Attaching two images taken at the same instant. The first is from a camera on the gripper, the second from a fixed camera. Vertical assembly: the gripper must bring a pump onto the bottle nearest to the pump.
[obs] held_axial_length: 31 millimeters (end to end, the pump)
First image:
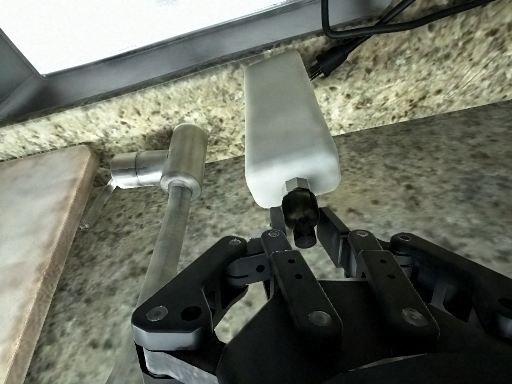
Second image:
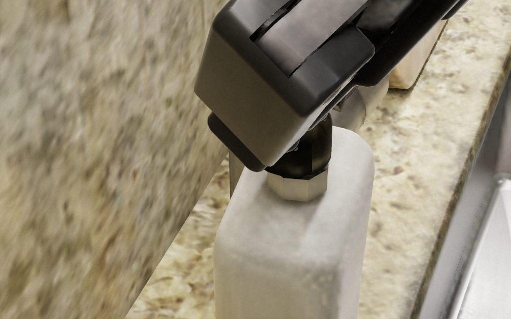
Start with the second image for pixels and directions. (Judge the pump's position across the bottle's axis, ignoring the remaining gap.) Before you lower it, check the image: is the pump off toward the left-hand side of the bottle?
Yes

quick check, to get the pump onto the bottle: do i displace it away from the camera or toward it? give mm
toward the camera, 0.9 mm

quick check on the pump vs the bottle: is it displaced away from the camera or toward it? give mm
away from the camera, 0.9 mm

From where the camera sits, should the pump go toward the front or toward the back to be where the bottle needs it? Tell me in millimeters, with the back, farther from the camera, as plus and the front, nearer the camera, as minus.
-0.9 mm
